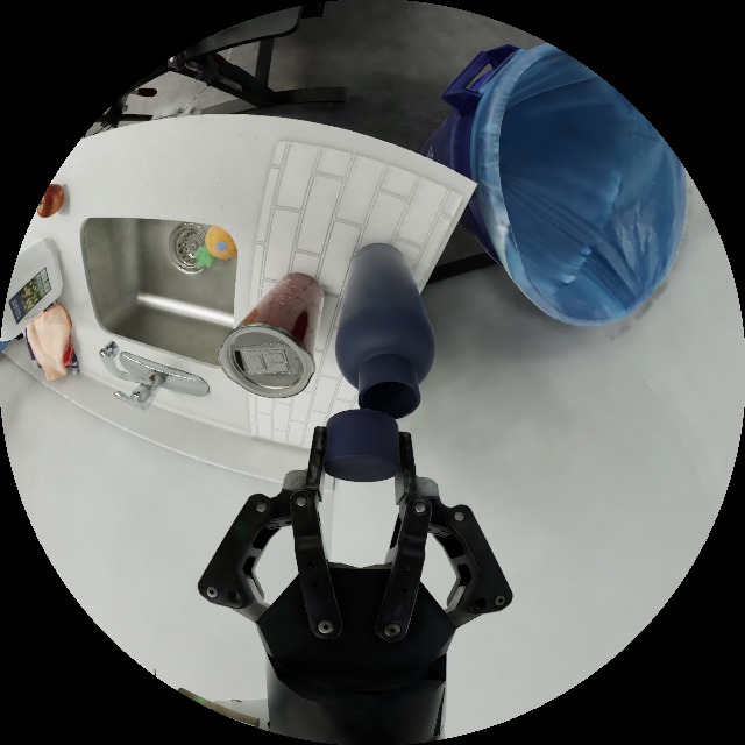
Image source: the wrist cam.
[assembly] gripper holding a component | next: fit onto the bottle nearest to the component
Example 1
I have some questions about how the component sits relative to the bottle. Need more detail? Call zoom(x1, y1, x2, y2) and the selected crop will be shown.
zoom(280, 330, 460, 510)
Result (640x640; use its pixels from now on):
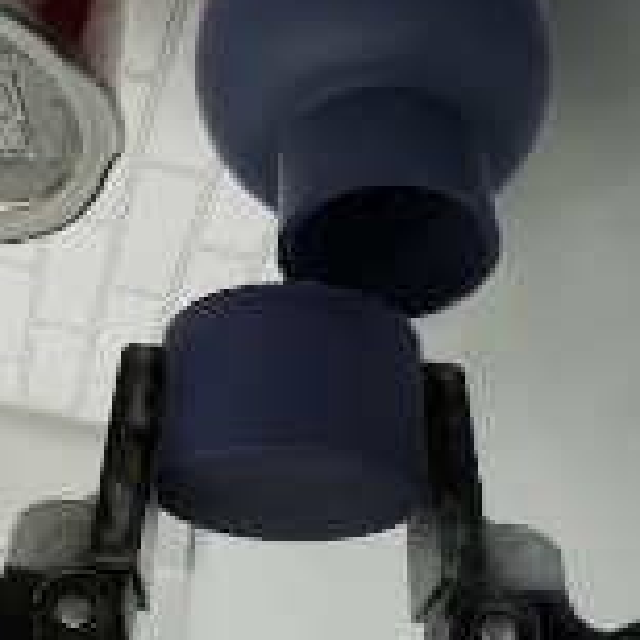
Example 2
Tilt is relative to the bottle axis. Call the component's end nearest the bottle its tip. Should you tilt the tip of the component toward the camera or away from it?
away
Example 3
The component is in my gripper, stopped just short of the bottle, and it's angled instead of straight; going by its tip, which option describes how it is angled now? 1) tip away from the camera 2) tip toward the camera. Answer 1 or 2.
2
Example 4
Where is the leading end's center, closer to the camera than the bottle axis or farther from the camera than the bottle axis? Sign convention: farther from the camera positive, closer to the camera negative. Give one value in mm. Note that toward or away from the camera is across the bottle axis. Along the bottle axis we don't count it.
11.7
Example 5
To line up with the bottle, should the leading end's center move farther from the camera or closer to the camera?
Closer
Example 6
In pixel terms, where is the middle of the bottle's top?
[388, 255]
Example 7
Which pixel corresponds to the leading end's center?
[292, 348]
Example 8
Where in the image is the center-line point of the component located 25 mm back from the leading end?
[287, 489]
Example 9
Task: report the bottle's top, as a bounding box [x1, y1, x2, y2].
[274, 174, 500, 322]
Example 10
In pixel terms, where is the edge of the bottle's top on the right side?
[501, 252]
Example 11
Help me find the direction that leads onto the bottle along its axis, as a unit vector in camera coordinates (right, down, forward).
[-0.01, -0.68, 0.73]
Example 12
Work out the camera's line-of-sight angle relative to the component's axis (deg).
61.0°
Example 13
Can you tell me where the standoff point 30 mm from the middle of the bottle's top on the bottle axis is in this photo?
[399, 414]
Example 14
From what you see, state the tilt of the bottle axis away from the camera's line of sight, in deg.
49.5°
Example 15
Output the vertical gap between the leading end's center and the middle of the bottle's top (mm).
9.8 mm
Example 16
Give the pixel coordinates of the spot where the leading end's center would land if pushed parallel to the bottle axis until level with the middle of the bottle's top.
[293, 301]
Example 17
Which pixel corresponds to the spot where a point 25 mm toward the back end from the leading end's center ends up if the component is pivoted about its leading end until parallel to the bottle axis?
[289, 483]
